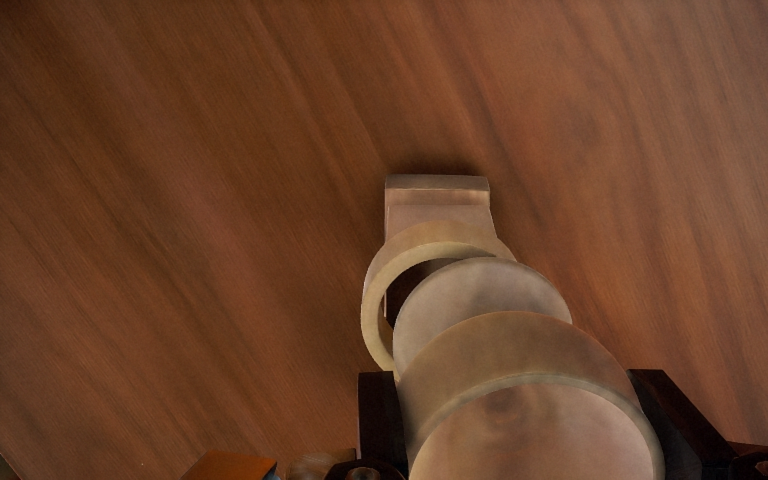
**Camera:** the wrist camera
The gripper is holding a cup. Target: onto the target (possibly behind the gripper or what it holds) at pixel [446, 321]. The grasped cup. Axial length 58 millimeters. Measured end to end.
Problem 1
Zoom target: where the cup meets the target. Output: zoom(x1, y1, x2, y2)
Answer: zoom(290, 80, 690, 480)
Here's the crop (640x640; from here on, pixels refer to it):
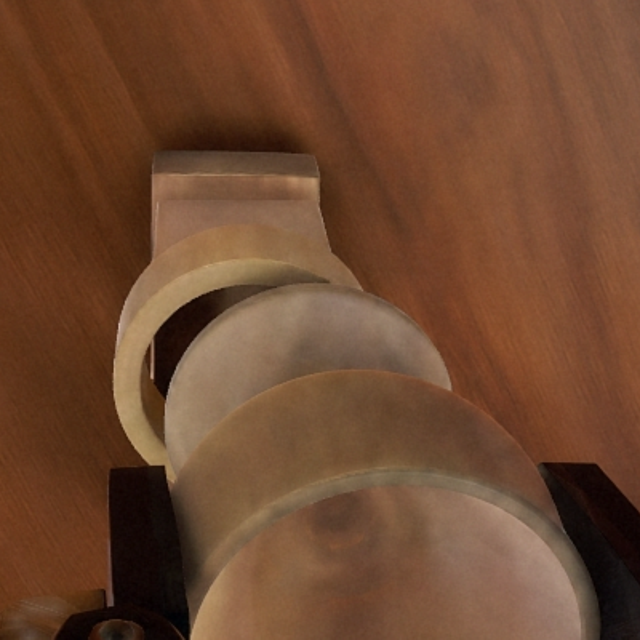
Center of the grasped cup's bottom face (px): (305, 411)
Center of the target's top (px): (249, 386)
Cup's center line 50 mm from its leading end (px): (373, 618)
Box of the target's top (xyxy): [113, 259, 387, 504]
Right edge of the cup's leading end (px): (446, 390)
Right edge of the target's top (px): (388, 369)
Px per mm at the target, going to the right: 6.8
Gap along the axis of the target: 3.5 mm
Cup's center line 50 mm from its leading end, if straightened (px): (341, 626)
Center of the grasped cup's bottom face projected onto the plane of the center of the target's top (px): (304, 400)
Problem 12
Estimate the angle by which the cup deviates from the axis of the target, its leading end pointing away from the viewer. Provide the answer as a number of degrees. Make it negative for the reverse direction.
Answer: 1
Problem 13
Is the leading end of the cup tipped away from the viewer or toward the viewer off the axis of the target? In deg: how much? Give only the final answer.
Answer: Away, 1°
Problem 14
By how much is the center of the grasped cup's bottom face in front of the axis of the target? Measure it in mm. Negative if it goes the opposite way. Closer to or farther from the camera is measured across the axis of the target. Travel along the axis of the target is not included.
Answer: -3.4
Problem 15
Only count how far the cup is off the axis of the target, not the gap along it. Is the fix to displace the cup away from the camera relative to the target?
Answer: No
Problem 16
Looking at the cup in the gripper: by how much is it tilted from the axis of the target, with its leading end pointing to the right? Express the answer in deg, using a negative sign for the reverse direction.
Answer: -4
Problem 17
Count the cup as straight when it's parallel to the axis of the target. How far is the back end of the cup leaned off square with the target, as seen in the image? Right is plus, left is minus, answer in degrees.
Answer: 4°
